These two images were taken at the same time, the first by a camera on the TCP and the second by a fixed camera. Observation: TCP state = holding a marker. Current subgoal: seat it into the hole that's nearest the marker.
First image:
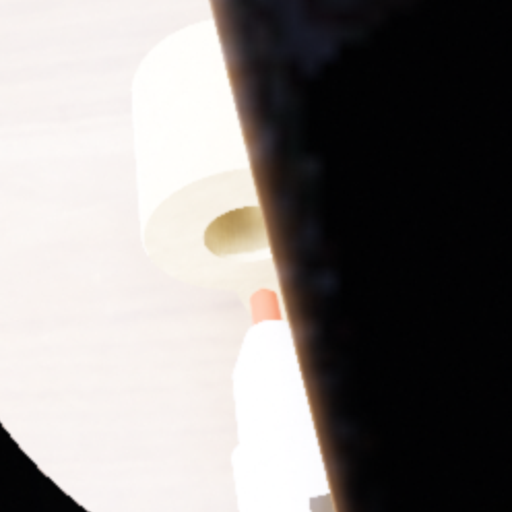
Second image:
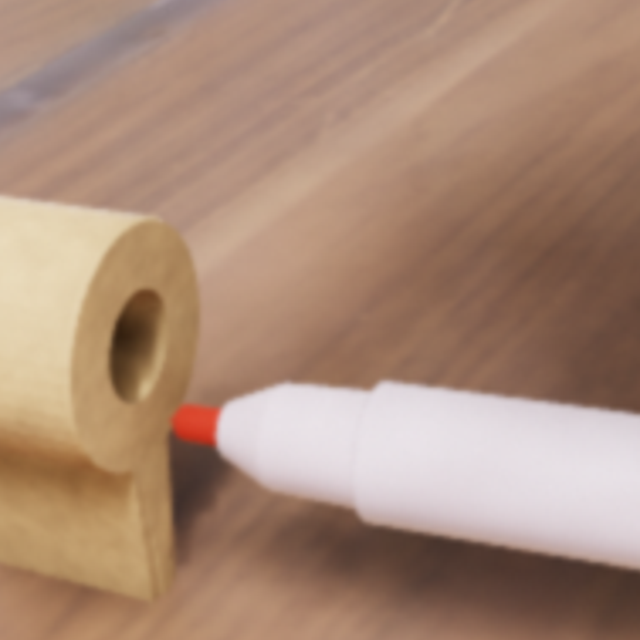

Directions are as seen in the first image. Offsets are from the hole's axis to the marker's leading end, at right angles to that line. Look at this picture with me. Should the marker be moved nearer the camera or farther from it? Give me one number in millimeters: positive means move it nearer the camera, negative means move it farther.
+9.6 mm

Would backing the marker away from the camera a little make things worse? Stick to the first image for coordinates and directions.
Yes

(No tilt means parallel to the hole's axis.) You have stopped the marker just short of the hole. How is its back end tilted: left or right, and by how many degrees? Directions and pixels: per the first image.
Right, 2°
